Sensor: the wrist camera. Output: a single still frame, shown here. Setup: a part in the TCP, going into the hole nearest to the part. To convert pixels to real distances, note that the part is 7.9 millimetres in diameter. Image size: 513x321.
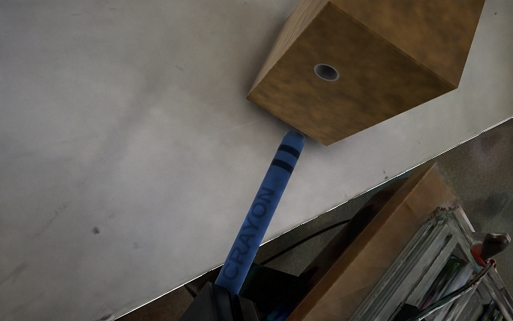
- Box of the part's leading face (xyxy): [286, 129, 306, 140]
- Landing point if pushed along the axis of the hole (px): (328, 64)
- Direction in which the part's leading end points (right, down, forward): [0.42, -0.86, 0.30]

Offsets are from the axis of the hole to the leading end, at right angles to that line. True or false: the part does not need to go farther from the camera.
False

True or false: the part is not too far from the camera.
True
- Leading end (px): (296, 135)
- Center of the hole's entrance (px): (326, 72)

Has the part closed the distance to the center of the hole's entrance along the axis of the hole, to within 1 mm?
No
